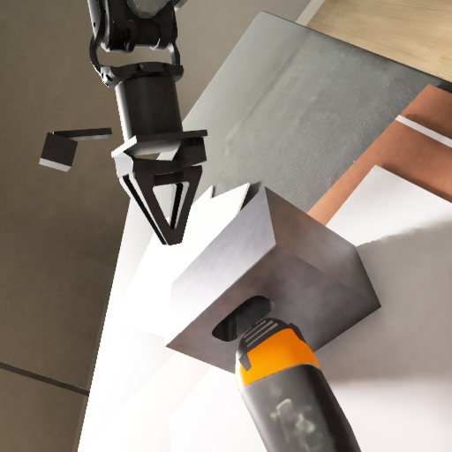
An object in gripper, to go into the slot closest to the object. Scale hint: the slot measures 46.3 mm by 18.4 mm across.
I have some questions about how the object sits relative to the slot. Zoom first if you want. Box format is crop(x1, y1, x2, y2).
crop(140, 212, 380, 452)
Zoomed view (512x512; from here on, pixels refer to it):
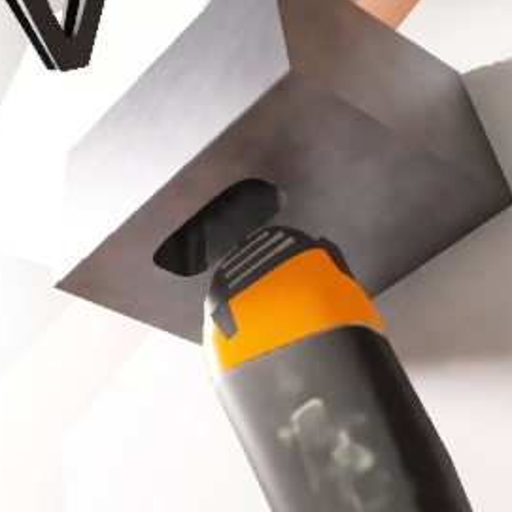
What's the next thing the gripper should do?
Tilt the object's rear end 12.5° to the left, pivoting on its leading end. Roll it 9.1° anticlockwise, as seen from its rear end. Move the object 9 mm to the left and 4 mm nearer to the camera. Then push it straight in.
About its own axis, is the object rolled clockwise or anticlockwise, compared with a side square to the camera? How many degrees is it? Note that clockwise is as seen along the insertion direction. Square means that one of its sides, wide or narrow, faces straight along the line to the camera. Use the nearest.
27.2° anticlockwise
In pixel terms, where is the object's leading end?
(253, 252)
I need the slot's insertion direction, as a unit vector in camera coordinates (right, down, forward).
[-0.03, -0.62, 0.79]
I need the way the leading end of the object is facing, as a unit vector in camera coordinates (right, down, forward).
[-0.24, -0.56, 0.79]
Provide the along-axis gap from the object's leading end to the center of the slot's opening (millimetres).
6
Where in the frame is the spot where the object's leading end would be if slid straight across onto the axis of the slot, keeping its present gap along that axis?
(218, 247)
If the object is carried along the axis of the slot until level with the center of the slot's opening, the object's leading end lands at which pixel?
(251, 234)
